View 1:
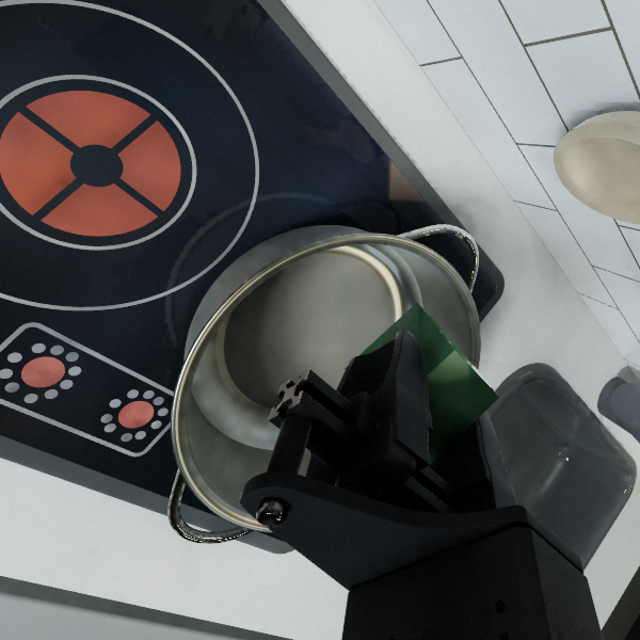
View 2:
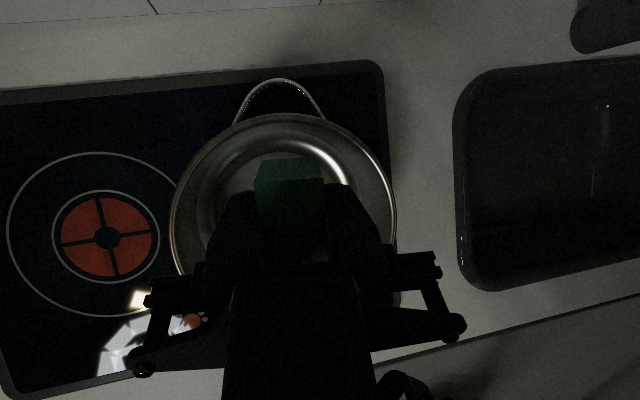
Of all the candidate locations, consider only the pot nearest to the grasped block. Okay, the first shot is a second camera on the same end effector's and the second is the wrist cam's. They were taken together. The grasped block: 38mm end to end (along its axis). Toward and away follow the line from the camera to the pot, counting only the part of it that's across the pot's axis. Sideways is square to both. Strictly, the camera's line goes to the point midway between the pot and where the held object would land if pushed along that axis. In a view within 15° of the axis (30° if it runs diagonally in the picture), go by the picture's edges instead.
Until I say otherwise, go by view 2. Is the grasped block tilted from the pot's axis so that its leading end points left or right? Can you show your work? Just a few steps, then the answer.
Leading end at [292, 193]
30 mm back along its center line: [292, 216]
If it were straight, that would be at [300, 204]
The difference has a component of 8.1 px left
At about 2.41 px/mm, that's 8.1 / 2.41 = 3.4 mm
Its rear end leans asin(3.4 / 30) = 7° that way, so its leading end points right
Answer: Right
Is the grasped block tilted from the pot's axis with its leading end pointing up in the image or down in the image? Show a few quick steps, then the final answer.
Leading end at [292, 193]
30 mm back along its center line: [292, 216]
If it were straight, that would be at [300, 204]
The difference has a component of 11.7 px down in the image
At about 2.37 px/mm, that's 11.7 / 2.37 = 4.9 mm
Its rear end leans asin(4.9 / 30) = 9° that way, so its leading end points up in the image
Answer: Up
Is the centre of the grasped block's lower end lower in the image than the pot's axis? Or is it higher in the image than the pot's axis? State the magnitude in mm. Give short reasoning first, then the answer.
Leading end at [292, 193], pot at [291, 230]
Gap along the axis ≈ 6.2 mm
Pushed straight in, it lands at [290, 191]
Its miss has a component of 38.9 px up in the image
Scale that way ≈ 1.86 px/mm
Offset = 38.9 / 1.86 = 20.9 mm
Answer: Higher, 20.9 mm
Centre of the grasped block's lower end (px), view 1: [402, 355]
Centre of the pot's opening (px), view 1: [355, 387]
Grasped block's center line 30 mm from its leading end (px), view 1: [427, 400]
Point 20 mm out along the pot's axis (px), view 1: [376, 416]
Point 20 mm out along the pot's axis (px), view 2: [295, 242]
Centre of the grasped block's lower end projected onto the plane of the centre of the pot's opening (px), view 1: [395, 348]
